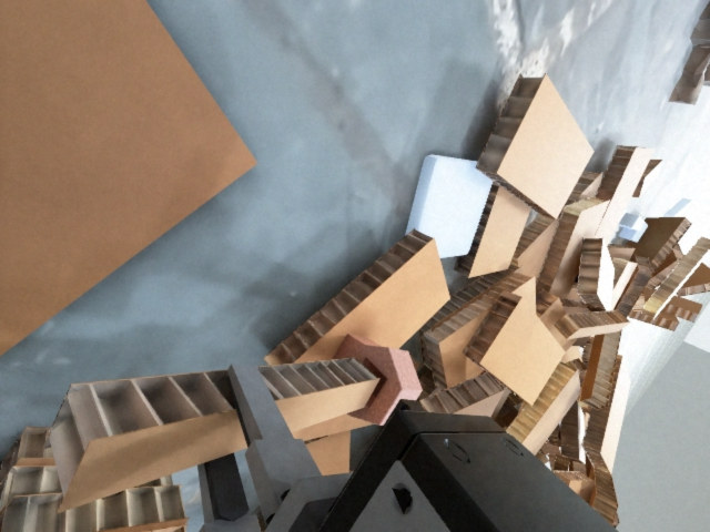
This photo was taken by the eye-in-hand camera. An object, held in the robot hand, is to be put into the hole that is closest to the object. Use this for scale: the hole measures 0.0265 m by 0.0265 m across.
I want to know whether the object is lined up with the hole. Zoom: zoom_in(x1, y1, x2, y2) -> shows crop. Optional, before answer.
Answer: zoom_in(230, 280, 440, 490)
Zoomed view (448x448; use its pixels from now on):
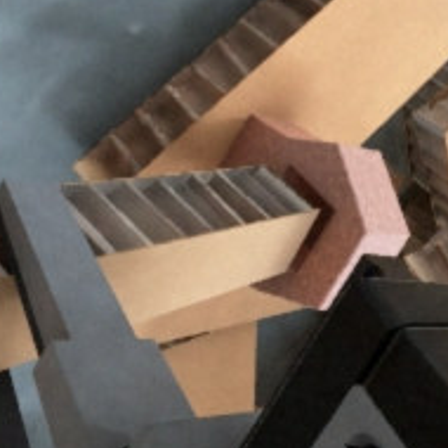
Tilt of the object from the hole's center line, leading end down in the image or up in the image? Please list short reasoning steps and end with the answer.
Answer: Leading end at (276, 216)
50 mm back along its center line: (188, 235)
If it were straight, that would be at (172, 209)
The difference has a component of 24.9 px down in the image
At about 3.55 px/mm, that's 24.9 / 3.55 = 7.0 mm
Its tail end leans asin(7.0 / 50) = 8° that way, so its leading end points up in the image
=> Up
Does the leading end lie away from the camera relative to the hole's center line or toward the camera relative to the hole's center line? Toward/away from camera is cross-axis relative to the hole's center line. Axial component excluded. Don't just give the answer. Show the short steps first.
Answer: Leading end at (276, 216), hole at (293, 216)
Gap along the axis ≈ 4.9 mm
Pushed straight in, it lands at (285, 217)
Its miss has a component of 7.8 px away from the camera
Scale that way ≈ 2.16 px/mm
Offset = 7.8 / 2.16 = 3.6 mm
=> Away
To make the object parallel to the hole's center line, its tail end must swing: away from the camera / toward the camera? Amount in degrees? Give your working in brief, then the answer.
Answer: If it were straight, the object would be seen about 40° from end-on
It's seen about 32° from end-on
Its tail end leans 40 - 32 = 8° toward the camera, so its leading end points away from the camera
=> Away, 8°
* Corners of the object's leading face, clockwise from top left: (267, 164), (320, 209), (285, 271), (235, 223)
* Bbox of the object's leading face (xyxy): [235, 164, 320, 271]
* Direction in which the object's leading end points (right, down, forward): [0.54, 0.18, 0.82]
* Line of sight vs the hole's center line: 39°
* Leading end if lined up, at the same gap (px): (284, 215)
